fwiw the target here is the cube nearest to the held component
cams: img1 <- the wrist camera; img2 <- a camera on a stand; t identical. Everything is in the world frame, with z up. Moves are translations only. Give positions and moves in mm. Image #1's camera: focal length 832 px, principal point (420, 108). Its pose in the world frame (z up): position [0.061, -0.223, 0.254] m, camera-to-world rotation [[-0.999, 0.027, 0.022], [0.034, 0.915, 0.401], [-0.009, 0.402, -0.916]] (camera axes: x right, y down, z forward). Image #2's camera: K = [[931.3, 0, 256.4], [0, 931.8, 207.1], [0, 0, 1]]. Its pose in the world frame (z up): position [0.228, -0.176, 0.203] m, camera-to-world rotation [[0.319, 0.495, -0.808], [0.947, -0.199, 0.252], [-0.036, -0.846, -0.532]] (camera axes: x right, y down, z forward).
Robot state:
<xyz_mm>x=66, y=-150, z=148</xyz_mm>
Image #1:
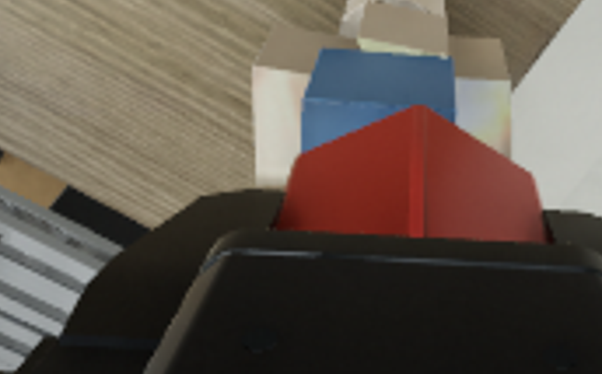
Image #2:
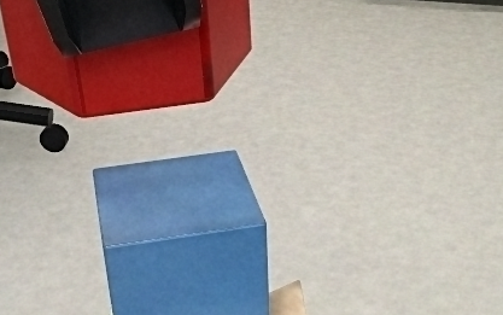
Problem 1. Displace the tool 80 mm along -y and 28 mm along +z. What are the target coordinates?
x=66, y=-230, z=176
